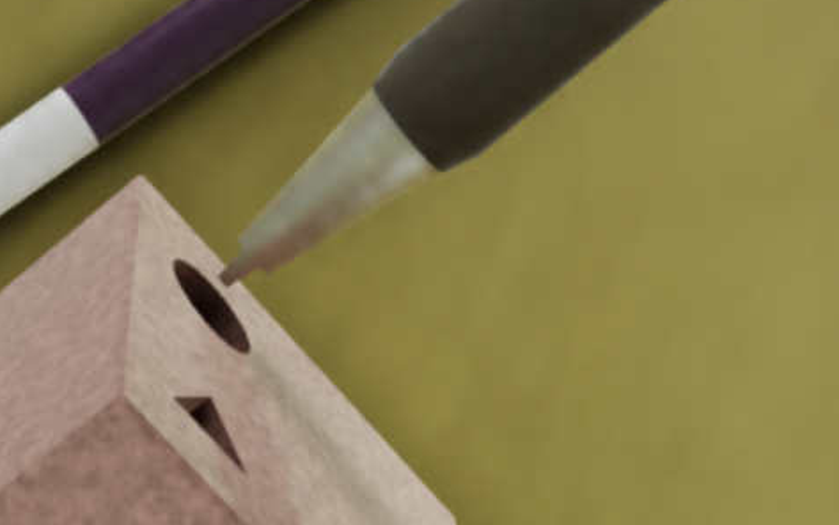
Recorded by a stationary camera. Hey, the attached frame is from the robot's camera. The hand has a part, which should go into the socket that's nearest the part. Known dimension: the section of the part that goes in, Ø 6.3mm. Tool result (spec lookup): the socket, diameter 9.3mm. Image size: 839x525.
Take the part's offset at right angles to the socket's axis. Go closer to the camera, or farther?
Closer.

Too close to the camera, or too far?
Too far.

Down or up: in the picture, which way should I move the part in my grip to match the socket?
down

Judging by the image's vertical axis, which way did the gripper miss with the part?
Up
